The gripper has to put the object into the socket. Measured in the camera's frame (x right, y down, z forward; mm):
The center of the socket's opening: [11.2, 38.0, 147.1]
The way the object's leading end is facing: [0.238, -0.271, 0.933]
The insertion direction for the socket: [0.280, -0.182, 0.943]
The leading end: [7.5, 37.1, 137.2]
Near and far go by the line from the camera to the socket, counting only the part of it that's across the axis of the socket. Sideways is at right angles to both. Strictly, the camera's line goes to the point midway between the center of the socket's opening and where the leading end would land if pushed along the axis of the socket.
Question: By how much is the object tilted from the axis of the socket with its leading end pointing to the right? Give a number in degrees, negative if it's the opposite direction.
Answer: -4
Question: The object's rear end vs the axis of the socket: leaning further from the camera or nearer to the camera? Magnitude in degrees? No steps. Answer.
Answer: Further, 4°
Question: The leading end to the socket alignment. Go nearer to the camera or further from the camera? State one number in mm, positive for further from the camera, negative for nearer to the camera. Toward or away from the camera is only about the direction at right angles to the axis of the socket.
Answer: 2.2
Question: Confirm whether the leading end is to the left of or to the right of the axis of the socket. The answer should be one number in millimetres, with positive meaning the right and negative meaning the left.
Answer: -1.9
